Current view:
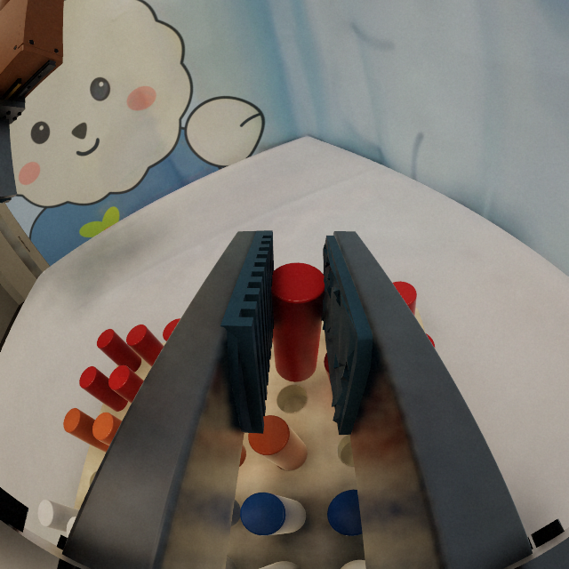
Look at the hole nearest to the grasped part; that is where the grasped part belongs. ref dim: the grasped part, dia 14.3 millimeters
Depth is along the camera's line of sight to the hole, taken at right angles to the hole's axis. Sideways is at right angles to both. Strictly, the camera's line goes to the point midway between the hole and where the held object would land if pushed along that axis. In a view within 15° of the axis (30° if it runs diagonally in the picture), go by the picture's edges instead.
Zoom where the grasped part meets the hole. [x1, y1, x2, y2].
[180, 250, 410, 480]
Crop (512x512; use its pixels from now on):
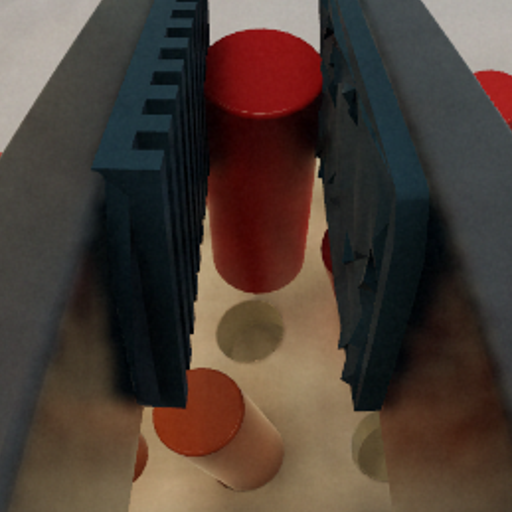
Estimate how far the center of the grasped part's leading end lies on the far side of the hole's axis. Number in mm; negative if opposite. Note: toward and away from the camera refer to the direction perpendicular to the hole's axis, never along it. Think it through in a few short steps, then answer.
Lower end at (258, 255), hole at (249, 330)
Gap along the axis ≈ 32.2 mm
Pushed straight in, it lands at (297, 333)
Its miss has a component of 26.8 px toward the camera
Scale that way ≈ 4.39 px/mm
Offset = 26.8 / 4.39 = 6.1 mm
Final answer: -6.1
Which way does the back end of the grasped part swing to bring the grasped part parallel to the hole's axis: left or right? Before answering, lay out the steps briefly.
Lower end at (258, 255)
30 mm back along its center line: (260, 129)
If it were straight, that would be at (199, 133)
The difference has a component of 54.2 px right
At about 8.18 px/mm, that's 54.2 / 8.18 = 6.6 mm
Its back end leans asin(6.6 / 30) = 13° that way, so its lower end points left
Final answer: left
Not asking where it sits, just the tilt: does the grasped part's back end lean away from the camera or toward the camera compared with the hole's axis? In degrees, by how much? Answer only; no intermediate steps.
7° toward
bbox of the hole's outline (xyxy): [216, 299, 282, 361]
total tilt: 14°
